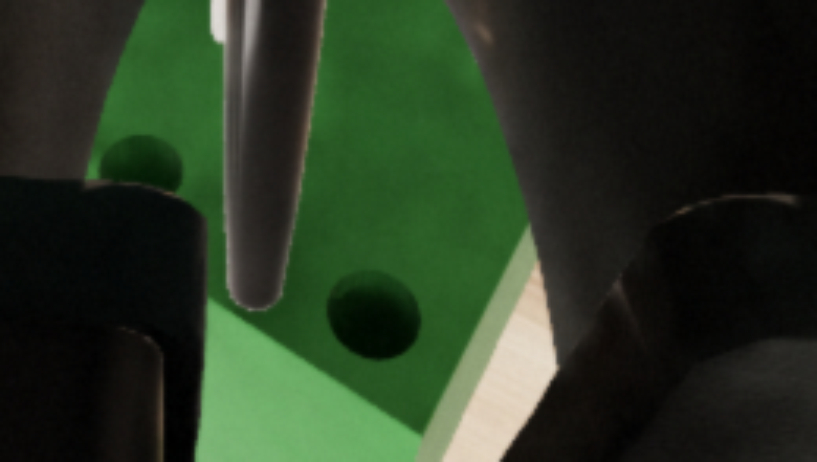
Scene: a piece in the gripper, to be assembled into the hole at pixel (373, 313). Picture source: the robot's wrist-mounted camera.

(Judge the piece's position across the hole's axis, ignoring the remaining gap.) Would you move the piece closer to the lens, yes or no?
No
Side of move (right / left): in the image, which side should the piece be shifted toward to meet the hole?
Right
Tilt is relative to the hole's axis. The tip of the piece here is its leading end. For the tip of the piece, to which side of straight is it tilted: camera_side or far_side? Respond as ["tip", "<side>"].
["tip", "camera_side"]
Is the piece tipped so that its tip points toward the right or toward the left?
Its tip points toward the right.
